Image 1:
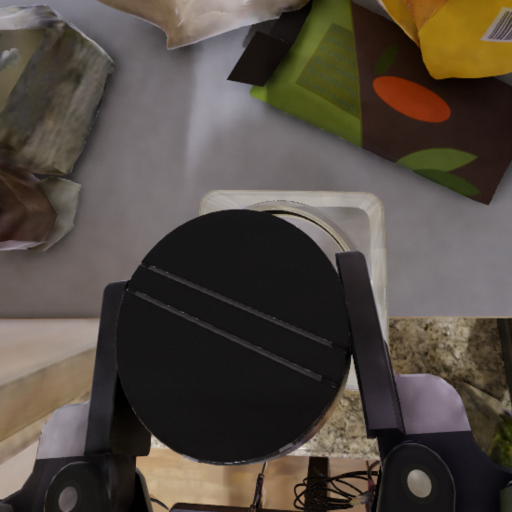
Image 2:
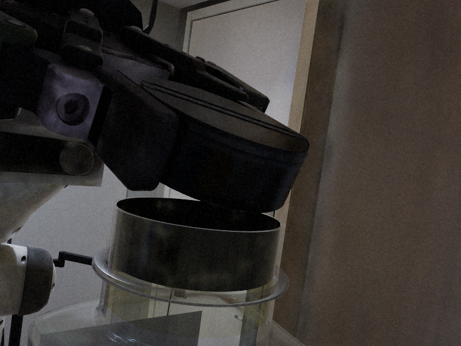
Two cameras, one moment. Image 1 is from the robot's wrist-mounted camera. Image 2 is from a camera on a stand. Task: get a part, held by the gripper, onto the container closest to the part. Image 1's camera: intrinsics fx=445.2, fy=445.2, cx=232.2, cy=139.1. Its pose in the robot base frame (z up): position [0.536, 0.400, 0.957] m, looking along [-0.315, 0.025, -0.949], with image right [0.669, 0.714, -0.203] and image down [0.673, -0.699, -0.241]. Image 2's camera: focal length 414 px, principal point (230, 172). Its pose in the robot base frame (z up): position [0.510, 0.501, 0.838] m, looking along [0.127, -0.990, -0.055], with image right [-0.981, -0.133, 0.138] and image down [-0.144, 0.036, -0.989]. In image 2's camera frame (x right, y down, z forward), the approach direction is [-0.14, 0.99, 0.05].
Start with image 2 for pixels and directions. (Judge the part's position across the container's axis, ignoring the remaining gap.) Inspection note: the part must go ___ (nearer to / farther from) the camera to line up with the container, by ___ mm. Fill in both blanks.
Nearer to, 12.2 mm

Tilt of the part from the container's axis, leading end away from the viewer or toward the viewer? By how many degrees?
15° away

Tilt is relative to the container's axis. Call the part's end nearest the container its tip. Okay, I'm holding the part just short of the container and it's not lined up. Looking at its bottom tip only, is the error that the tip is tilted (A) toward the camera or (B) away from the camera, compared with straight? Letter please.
B

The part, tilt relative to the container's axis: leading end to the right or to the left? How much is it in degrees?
13° left

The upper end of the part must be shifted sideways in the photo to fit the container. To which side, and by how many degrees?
Left, 13°
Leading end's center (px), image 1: (243, 334)
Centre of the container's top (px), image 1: (274, 292)
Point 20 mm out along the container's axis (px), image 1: (265, 298)
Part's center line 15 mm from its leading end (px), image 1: (230, 321)
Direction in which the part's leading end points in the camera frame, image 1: [0.22, 0.56, 0.80]
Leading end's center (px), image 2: (205, 168)
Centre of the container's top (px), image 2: (200, 211)
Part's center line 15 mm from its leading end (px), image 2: (222, 126)
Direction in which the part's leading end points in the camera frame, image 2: [-0.37, 0.88, 0.30]
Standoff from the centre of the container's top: 12.4 mm
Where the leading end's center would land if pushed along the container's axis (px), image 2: (200, 205)
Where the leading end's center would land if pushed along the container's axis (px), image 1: (251, 327)
